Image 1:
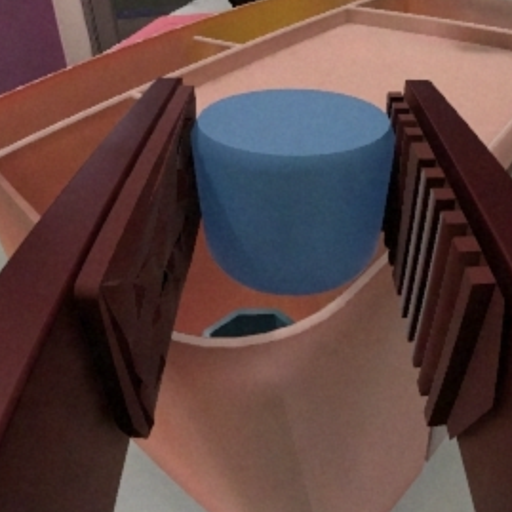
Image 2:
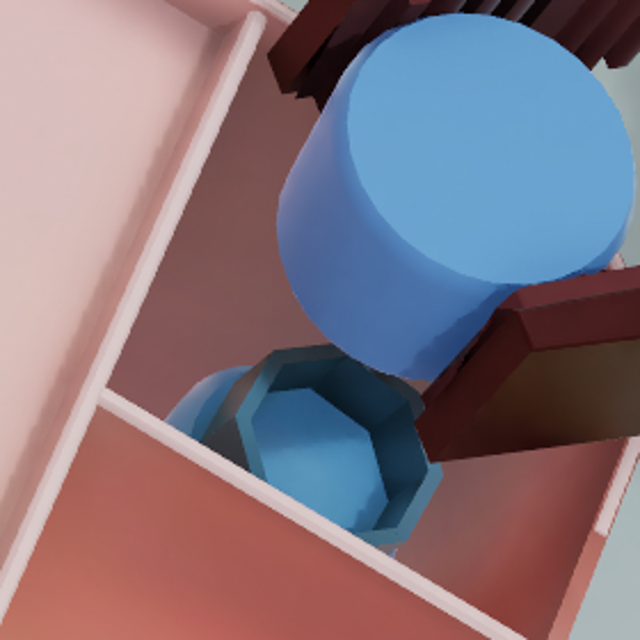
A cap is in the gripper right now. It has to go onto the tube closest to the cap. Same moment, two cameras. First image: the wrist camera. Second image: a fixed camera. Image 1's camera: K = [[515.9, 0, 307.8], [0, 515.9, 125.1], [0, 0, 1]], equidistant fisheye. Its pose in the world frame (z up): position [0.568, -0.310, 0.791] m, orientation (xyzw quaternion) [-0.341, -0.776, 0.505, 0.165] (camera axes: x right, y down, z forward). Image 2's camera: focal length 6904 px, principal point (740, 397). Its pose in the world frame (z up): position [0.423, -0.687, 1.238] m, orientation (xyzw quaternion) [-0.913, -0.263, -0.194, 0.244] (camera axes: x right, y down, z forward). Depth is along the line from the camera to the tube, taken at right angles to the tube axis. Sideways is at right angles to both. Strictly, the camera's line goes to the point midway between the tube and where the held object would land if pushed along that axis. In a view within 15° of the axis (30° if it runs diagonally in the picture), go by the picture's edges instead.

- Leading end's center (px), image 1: (292, 246)
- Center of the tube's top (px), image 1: (251, 346)
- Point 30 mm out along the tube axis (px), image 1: (220, 213)
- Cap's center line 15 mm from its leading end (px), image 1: (293, 156)
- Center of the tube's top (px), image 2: (340, 445)
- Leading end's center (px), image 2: (410, 257)
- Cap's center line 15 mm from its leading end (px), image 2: (468, 179)
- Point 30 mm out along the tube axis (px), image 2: (491, 328)
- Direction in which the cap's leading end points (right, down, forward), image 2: [-0.37, 0.43, 0.82]
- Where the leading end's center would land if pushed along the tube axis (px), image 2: (299, 347)
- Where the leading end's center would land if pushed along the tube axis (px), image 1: (305, 340)
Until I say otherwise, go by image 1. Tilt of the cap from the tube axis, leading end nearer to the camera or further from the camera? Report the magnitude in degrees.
3.9° nearer
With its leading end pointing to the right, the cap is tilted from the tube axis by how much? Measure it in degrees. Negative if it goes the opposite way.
-7.2
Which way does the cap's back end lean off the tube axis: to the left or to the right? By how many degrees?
7.2° right
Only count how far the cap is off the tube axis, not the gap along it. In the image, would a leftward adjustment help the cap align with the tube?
Yes
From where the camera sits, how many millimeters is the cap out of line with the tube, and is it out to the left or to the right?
9.7 mm, to the right
